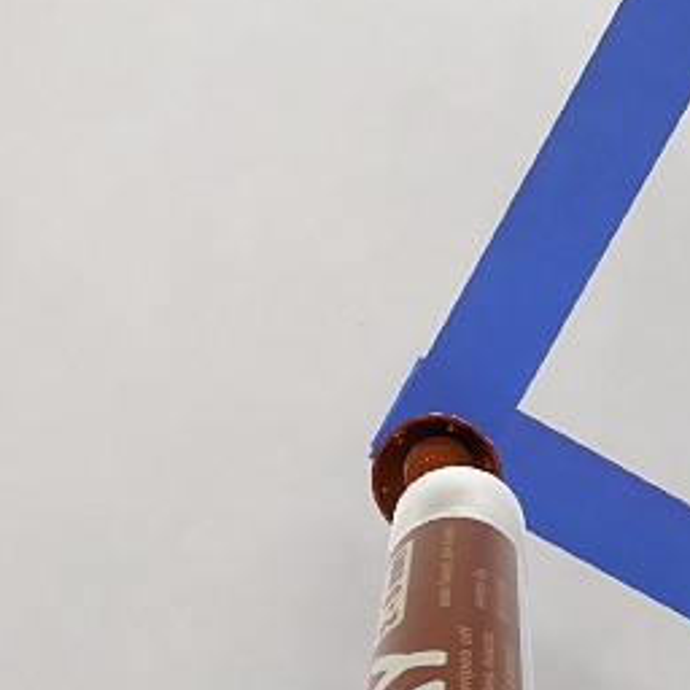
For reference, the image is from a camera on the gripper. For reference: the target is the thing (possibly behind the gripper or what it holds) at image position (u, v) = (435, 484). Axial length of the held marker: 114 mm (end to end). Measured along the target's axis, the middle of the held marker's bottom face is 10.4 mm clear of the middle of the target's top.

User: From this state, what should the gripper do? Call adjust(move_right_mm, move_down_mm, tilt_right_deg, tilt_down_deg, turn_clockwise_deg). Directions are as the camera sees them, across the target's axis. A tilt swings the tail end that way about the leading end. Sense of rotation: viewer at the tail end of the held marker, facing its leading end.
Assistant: adjust(-3.5, -4.4, 0, -13, 0)
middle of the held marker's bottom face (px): (459,527)
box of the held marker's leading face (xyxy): [393, 465, 524, 586]
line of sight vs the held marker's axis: 23°
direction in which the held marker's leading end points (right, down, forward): [-0.03, -0.43, 0.90]
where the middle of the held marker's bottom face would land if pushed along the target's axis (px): (460,514)
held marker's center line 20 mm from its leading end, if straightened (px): (455,555)
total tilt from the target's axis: 13°
